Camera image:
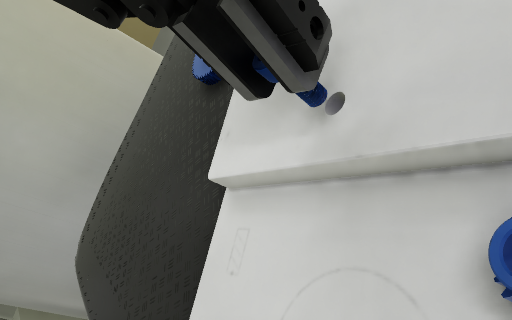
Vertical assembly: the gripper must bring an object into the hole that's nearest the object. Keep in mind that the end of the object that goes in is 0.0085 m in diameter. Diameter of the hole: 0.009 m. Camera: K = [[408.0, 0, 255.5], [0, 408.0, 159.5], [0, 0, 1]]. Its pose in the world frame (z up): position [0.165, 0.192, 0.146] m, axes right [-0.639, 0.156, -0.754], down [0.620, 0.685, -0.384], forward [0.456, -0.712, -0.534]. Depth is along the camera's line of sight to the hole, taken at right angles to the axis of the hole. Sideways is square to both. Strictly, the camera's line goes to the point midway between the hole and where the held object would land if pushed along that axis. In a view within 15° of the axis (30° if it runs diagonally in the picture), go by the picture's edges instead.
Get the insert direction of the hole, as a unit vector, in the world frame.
[0.00, 0.00, -1.00]

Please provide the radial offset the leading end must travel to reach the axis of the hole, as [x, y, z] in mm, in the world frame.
[-2.8, 3.2, 0.0]

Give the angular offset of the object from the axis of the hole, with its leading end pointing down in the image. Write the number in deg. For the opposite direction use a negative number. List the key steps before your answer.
Leading end at (318, 97)
10 mm back along its center line: (301, 83)
If it were straight, that would be at (298, 84)
The difference has a component of 2.3 px up in the image
At about 3.01 px/mm, that's 2.3 / 3.01 = 0.8 mm
Its back end leans asin(0.8 / 10) = 5° that way, so its leading end points down in the image
So: +5

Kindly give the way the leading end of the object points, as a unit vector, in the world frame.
[0.11, -0.07, -0.99]

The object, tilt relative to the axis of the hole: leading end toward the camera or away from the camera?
Away

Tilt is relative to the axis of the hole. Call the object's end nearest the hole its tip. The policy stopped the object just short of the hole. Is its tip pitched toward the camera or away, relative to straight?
Its tip is pitched away from the camera.

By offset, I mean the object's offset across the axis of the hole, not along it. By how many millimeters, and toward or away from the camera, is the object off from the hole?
4.0 mm away from the camera.

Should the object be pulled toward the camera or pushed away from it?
pulled

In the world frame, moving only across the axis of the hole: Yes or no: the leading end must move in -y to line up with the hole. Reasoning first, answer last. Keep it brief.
Move down in the image ≈ -1.6 mm, along [0.95, 0.31, 0.00]
Move away from the camera ≈ -4.0 mm, along [0.31, -0.95, 0.00]
y: -1.6 × 0.31 + -4.0 × -0.95 = 3.3 mm
So: No

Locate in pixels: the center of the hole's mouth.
(334, 103)

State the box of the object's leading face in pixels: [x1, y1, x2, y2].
[308, 87, 328, 108]

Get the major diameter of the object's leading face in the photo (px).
24 px

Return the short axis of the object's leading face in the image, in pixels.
15 px

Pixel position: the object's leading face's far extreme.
(312, 93)

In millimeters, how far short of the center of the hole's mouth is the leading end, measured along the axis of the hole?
4.3 mm

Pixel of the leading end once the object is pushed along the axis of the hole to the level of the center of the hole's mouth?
(326, 103)
